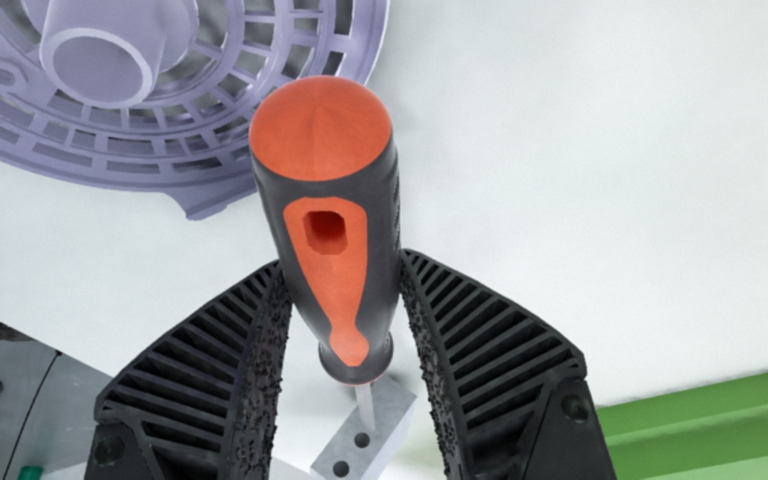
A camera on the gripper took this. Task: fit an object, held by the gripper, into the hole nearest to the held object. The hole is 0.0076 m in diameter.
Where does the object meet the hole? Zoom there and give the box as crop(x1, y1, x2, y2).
crop(320, 380, 420, 480)
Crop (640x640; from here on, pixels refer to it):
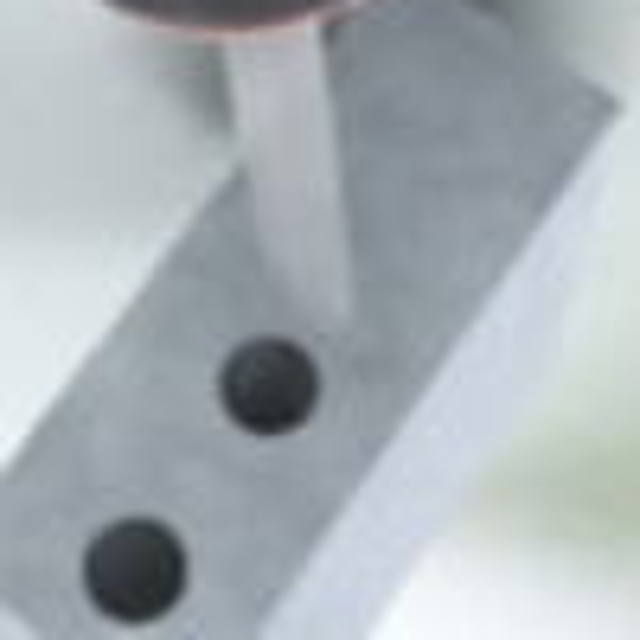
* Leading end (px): [318, 331]
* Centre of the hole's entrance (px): [269, 385]
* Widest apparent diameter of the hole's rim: 102 px
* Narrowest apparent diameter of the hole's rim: 99 px
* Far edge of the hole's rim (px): [276, 335]
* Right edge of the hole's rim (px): [320, 393]
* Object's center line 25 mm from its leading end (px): [302, 230]
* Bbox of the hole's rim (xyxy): [218, 335, 319, 436]
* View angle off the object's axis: 15°
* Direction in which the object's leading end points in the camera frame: [0.02, 0.57, 0.82]
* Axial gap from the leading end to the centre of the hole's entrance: 8.0 mm
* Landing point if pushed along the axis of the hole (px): [311, 374]
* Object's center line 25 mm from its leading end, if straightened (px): [340, 181]

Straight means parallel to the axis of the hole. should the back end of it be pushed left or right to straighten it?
right

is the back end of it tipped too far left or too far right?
left

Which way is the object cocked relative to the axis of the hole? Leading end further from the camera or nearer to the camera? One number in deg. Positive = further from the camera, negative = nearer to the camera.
8

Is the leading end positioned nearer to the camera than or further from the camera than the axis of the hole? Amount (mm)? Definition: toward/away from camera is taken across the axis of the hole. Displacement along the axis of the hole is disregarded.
1.3 mm further
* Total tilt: 10°
